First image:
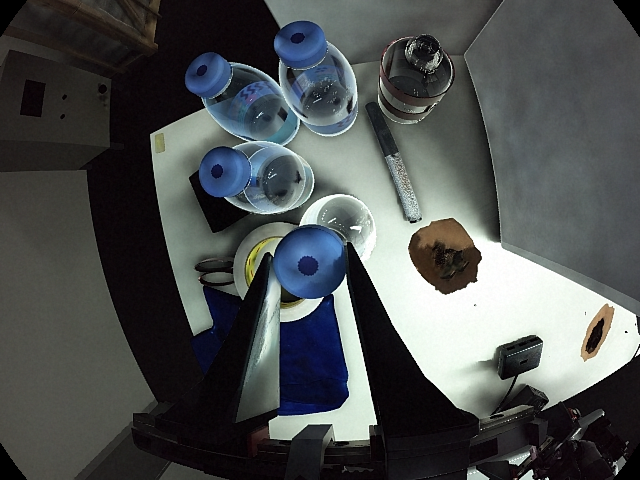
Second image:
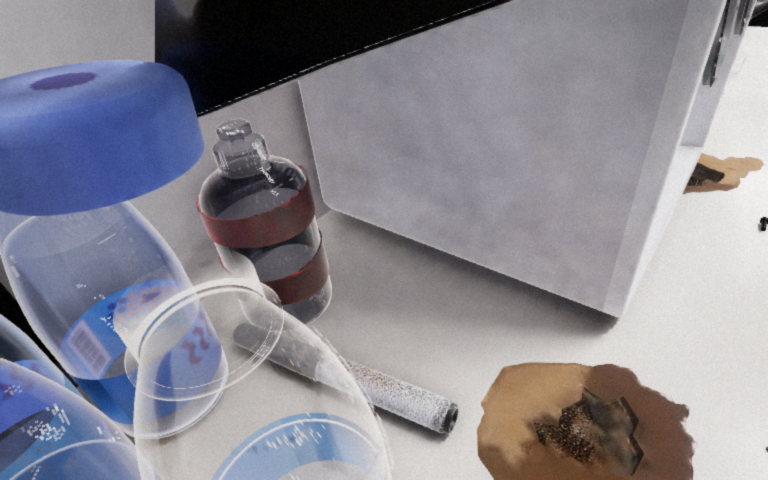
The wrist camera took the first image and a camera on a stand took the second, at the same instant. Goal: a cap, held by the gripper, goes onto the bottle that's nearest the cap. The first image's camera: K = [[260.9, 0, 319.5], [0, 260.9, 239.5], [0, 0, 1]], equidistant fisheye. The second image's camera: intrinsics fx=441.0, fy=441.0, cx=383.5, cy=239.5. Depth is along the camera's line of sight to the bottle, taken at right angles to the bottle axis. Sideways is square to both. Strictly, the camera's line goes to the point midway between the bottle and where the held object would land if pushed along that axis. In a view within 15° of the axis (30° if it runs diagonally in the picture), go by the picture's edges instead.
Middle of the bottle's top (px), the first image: (327, 248)
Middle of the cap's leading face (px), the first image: (312, 258)
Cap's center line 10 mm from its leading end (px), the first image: (309, 264)
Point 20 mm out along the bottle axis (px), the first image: (322, 255)
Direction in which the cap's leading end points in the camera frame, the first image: [0.10, -0.20, 0.97]
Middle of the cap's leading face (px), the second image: (103, 164)
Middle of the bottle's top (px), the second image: (205, 328)
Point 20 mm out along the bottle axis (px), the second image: (168, 255)
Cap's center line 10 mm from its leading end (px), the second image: (75, 102)
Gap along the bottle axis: 38 mm
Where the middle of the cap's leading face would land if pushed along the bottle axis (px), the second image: (190, 326)
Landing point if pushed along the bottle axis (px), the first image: (324, 242)
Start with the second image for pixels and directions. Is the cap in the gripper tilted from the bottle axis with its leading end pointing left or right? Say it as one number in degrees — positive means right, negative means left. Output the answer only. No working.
-4
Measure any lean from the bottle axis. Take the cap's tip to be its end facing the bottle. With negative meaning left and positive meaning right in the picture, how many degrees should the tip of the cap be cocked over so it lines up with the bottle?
4°
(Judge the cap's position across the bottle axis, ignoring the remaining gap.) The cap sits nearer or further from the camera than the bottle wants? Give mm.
Further, 3 mm.
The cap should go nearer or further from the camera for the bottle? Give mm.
Nearer, 3 mm.
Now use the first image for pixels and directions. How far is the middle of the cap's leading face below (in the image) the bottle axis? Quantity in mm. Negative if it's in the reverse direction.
-3
